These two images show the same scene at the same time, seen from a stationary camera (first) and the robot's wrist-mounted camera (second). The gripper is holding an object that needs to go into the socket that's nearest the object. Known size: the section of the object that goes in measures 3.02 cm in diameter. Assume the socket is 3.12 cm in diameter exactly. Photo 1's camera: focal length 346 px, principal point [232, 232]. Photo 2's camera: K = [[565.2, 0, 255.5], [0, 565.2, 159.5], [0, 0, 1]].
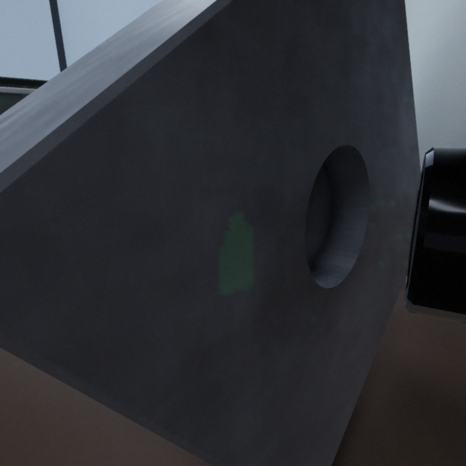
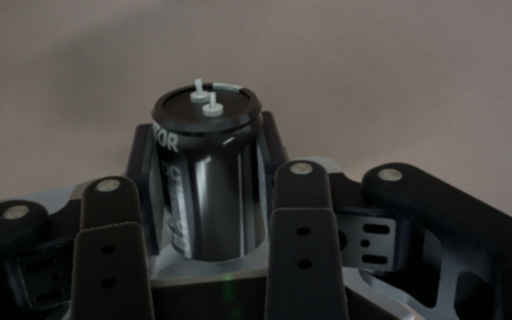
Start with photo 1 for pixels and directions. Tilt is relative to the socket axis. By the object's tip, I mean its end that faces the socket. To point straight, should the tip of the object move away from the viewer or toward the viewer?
away

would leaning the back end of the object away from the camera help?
no

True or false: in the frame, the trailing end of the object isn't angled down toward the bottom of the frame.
True

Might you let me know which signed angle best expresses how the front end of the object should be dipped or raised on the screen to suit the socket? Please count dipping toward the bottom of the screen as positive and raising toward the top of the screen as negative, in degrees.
-2°

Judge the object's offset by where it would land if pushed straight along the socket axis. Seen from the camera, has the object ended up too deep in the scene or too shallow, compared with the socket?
Too shallow

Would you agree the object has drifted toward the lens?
Yes

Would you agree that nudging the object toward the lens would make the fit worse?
Yes
